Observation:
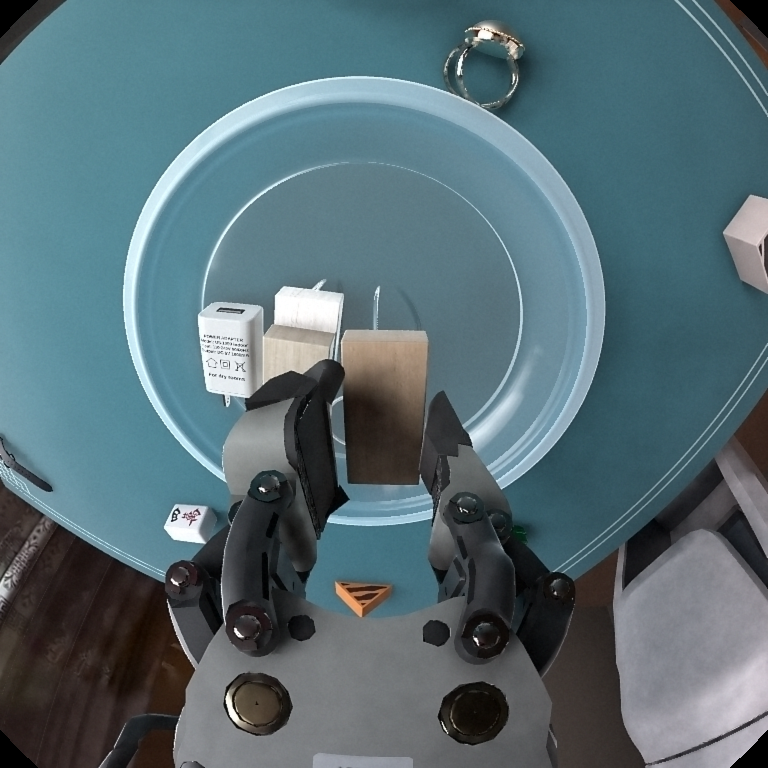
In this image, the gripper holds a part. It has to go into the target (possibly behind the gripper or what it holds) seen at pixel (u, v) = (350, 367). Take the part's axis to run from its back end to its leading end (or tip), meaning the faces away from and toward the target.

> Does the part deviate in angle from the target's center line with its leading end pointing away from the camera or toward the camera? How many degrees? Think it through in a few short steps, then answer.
Leading end at (384, 403)
10 mm back along its center line: (384, 415)
If it were straight, that would be at (384, 418)
The difference has a component of 2.9 px toward the camera
At about 2.15 px/mm, that's 2.9 / 2.15 = 1.3 mm
Its back end leans asin(1.3 / 10) = 7° that way, so its leading end points away from the camera
=> away, 7°

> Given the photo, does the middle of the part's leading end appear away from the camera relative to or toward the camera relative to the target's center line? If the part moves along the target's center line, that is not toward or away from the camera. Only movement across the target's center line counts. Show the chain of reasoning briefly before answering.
Leading end at (384, 403), target at (350, 367)
Gap along the axis ≈ 16.0 mm
Pushed straight in, it lands at (385, 381)
Its miss has a component of 9.9 px away from the camera
Scale that way ≈ 2.01 px/mm
Offset = 9.9 / 2.01 = 4.9 mm
=> away
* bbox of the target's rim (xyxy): [136, 102, 586, 519]
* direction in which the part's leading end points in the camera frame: [0.02, -0.41, 0.91]
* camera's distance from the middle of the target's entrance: 15.1 cm
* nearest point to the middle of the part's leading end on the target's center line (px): (346, 388)
